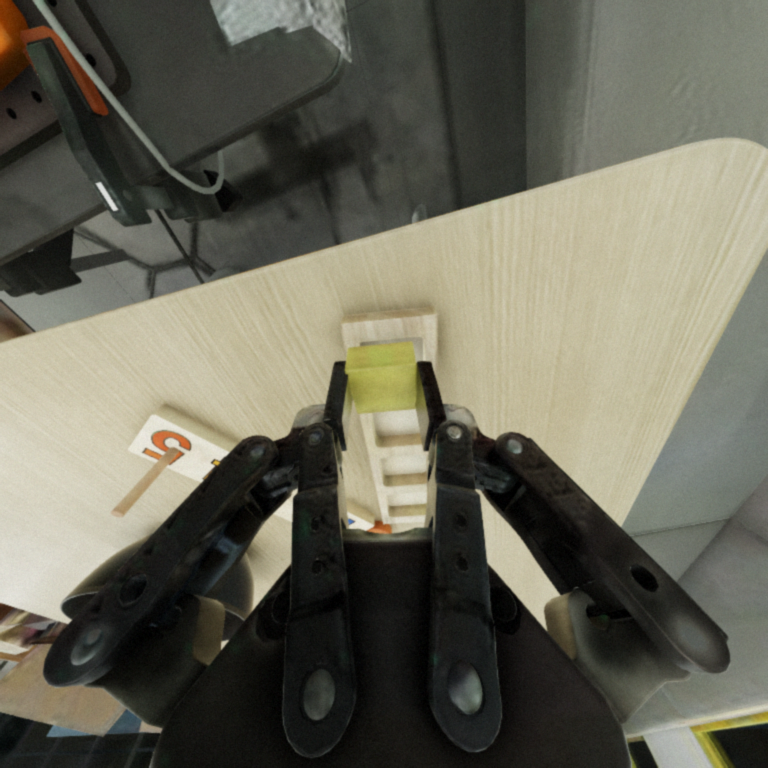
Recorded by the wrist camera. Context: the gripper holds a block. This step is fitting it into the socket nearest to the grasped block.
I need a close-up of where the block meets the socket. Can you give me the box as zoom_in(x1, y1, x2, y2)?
zoom_in(300, 260, 480, 440)
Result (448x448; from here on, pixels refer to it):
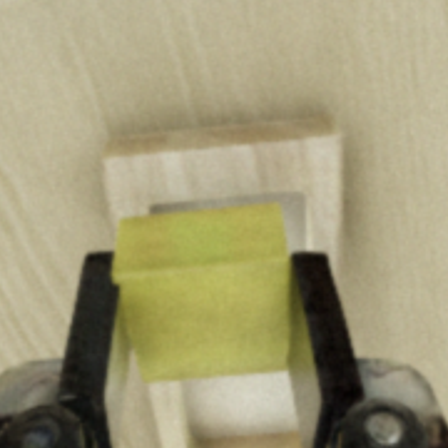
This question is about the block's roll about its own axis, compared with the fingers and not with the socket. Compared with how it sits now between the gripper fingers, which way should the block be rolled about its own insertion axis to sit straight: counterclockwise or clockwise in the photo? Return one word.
clockwise
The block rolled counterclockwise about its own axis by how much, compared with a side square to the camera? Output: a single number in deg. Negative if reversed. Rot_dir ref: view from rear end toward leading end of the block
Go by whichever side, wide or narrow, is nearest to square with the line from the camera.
+6
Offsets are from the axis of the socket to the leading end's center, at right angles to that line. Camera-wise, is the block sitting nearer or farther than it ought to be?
nearer
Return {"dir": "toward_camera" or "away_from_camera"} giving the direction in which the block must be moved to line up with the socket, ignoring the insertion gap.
{"dir": "away_from_camera"}
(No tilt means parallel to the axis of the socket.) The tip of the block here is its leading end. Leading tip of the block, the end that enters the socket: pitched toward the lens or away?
Toward the lens
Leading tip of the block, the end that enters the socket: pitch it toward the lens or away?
Away
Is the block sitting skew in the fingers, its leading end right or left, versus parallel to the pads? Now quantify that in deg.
0°
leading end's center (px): (207, 267)
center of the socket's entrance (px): (232, 269)
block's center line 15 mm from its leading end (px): (208, 319)
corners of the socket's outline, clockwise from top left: (139, 206), (312, 189), (314, 325), (163, 338)
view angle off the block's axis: 41°
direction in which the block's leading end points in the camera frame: [-0.02, -0.71, 0.71]
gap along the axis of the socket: 22 mm
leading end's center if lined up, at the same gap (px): (236, 321)
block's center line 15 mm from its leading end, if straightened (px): (208, 308)
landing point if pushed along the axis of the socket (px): (206, 219)
